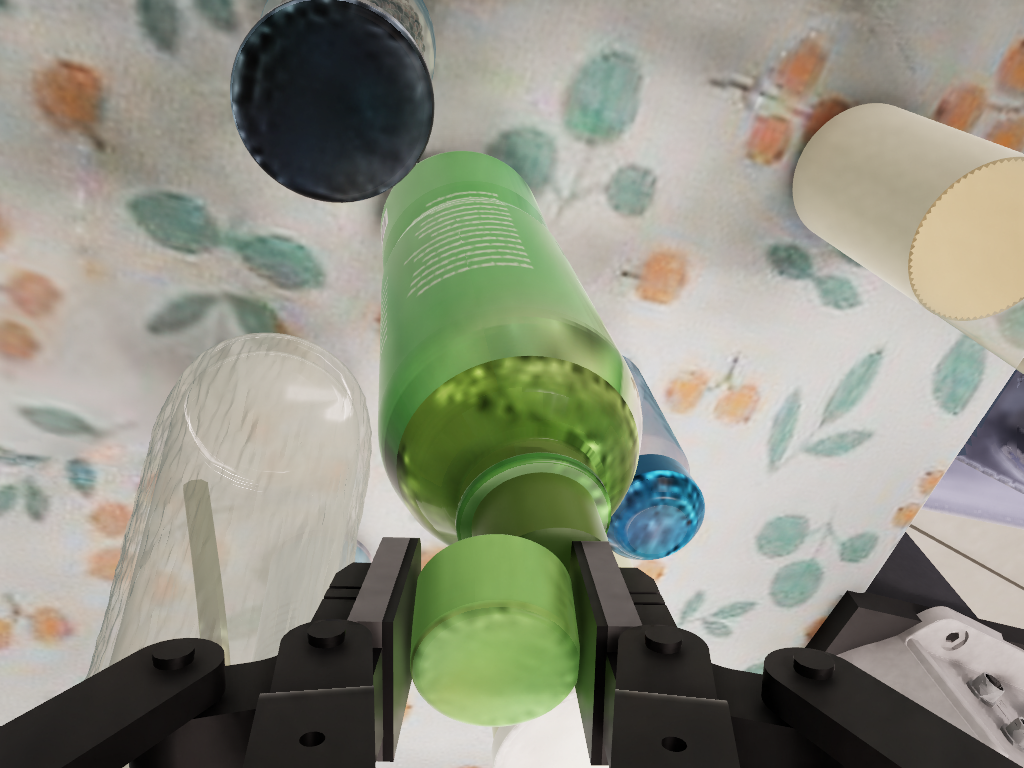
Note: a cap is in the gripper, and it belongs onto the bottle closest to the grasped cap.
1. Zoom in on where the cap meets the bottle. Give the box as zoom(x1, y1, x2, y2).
zoom(240, 288, 720, 768)
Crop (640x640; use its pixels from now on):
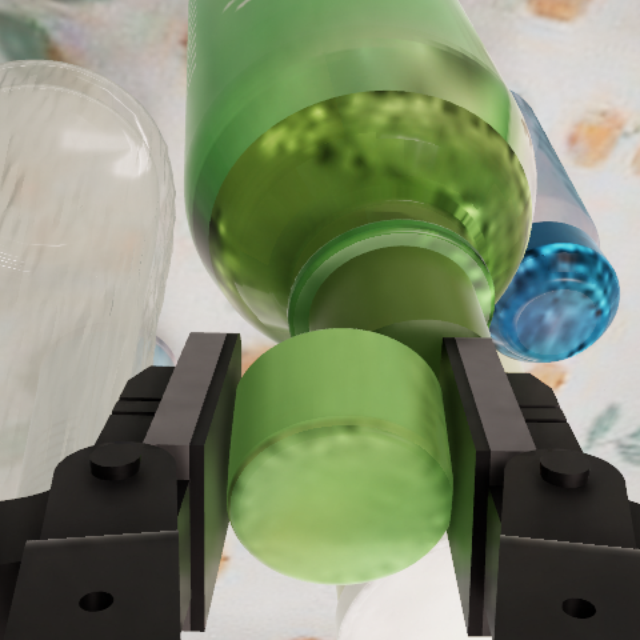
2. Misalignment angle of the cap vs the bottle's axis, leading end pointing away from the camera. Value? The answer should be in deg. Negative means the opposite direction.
2
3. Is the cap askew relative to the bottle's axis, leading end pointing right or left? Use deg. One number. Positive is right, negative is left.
5
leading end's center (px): (338, 410)
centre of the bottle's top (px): (412, 392)
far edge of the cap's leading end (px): (354, 485)
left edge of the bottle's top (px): (320, 412)
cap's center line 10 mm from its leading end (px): (340, 464)
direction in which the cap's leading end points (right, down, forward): [-0.04, -0.48, 0.88]
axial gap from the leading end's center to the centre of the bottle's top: 2 mm
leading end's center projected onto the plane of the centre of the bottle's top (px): (336, 401)
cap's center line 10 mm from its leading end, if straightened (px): (347, 465)
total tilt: 5°
